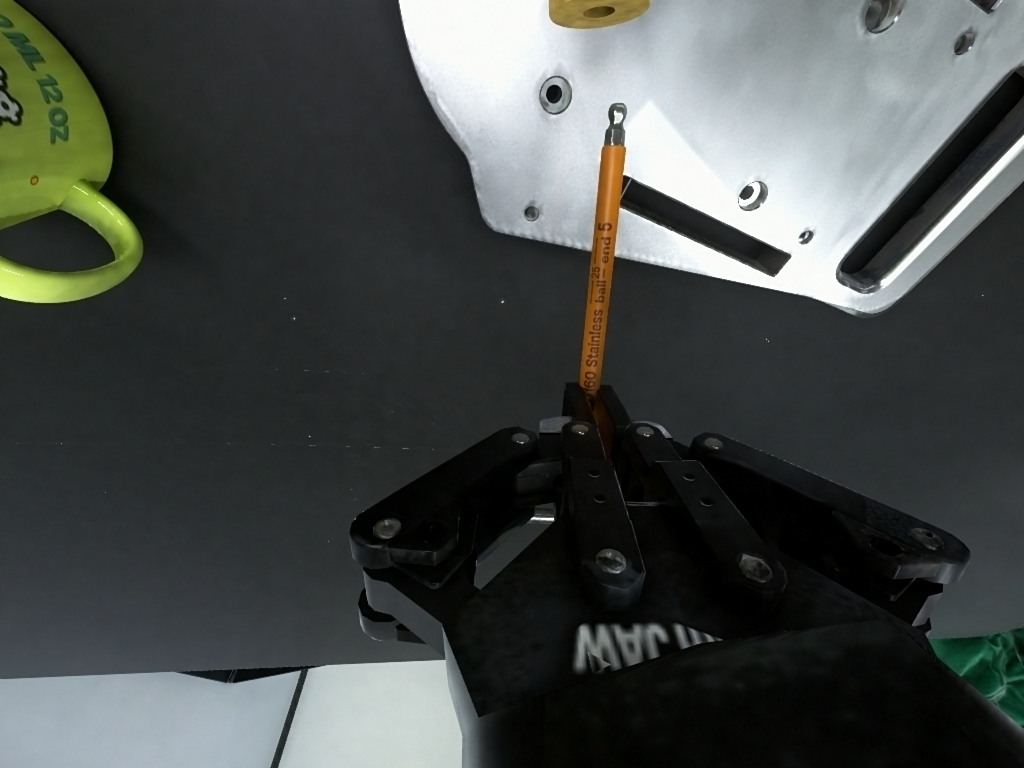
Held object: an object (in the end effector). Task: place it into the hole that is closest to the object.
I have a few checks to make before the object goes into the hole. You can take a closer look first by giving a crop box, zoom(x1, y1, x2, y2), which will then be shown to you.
zoom(490, 0, 750, 260)
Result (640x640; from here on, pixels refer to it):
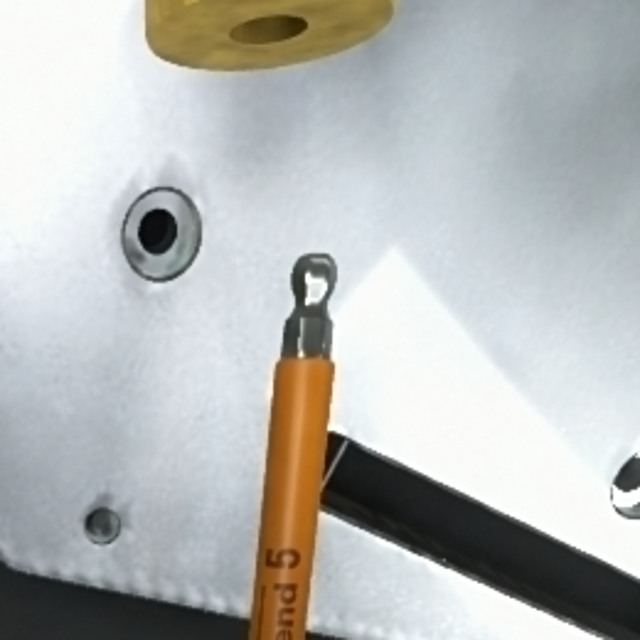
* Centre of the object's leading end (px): (316, 255)
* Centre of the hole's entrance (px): (268, 30)
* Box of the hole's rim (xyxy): [229, 15, 307, 44]
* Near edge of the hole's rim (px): (267, 16)
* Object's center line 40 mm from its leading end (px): (282, 590)
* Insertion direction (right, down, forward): [-0.05, -0.92, -0.40]
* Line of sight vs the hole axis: 74°
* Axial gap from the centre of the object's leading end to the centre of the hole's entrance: 21 mm
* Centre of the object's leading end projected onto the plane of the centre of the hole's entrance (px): (324, 42)
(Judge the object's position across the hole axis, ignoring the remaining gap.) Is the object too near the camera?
No
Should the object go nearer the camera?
Yes
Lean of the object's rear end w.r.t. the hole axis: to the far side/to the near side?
Near side
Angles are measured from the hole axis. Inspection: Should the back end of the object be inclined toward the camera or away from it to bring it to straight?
The back end should be inclined 3° away from the camera.
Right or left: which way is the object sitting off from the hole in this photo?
right
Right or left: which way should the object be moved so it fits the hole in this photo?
left
